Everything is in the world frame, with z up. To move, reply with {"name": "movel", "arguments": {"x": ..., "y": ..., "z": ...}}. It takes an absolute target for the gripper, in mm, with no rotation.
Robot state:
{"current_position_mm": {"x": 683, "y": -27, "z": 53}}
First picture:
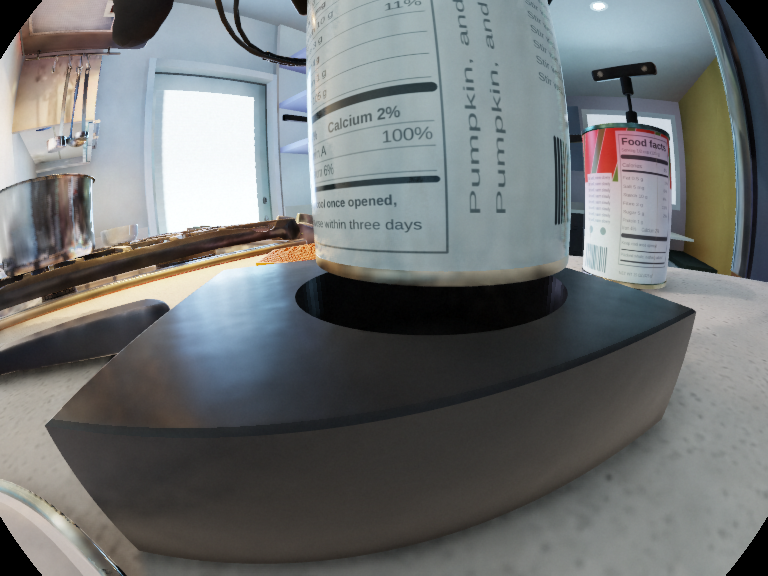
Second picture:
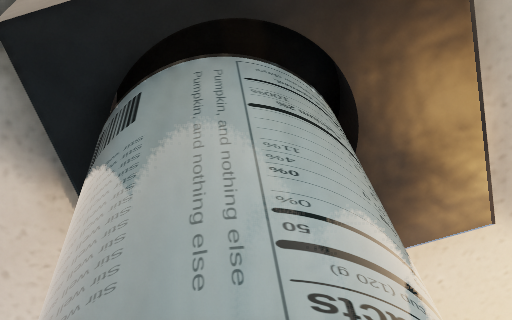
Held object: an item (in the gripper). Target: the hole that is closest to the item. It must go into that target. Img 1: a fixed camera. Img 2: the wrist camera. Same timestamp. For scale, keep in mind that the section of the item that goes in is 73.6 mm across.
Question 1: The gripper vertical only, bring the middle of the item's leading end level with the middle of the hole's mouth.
{"name": "movel", "arguments": {"x": 683, "y": -27, "z": 46}}

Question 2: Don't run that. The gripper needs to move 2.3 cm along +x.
{"name": "movel", "arguments": {"x": 706, "y": -27, "z": 53}}
